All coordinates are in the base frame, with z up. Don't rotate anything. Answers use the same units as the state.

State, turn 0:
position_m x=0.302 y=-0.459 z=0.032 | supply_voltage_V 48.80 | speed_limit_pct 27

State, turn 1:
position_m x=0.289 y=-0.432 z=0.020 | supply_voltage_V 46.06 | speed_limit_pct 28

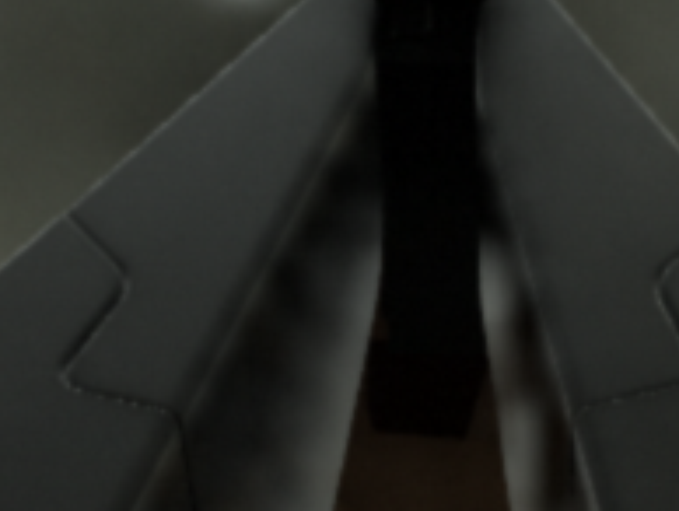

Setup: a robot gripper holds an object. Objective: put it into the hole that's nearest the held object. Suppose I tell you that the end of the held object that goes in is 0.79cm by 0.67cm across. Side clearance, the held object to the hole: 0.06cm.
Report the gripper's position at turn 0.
x=0.302 y=-0.459 z=0.032
